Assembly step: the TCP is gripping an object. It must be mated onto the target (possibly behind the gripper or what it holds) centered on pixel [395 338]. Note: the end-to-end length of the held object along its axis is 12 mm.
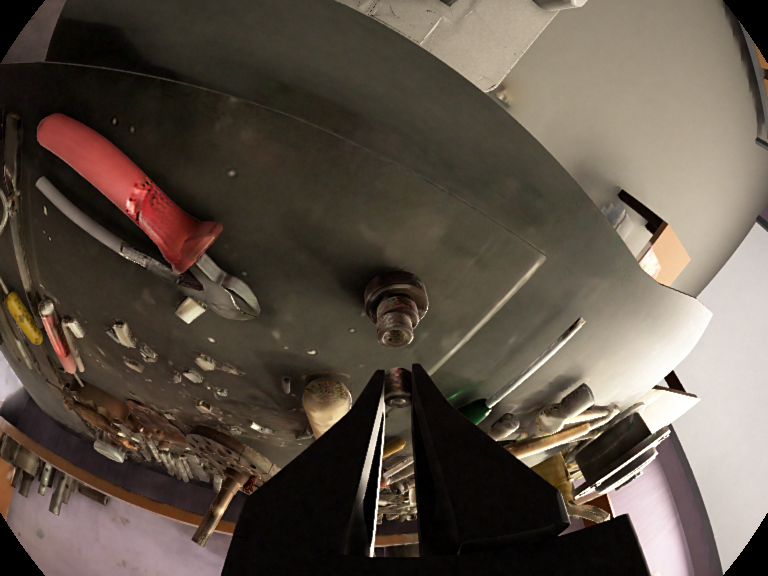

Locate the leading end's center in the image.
(398, 374)
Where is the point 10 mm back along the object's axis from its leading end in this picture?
(398, 397)
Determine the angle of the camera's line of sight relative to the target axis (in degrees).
50°
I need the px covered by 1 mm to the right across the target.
2.3
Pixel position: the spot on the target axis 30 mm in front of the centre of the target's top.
(402, 399)
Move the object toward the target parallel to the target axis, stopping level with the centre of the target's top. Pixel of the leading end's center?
(393, 335)
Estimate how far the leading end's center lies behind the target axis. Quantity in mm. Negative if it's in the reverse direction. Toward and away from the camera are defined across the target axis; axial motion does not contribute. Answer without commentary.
-1.9
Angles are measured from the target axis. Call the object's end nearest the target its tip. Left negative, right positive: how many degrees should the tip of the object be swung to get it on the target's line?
-5°
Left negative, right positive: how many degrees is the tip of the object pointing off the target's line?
5°
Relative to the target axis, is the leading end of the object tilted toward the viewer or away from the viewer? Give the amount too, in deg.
Toward, 1°
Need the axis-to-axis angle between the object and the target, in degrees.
5°
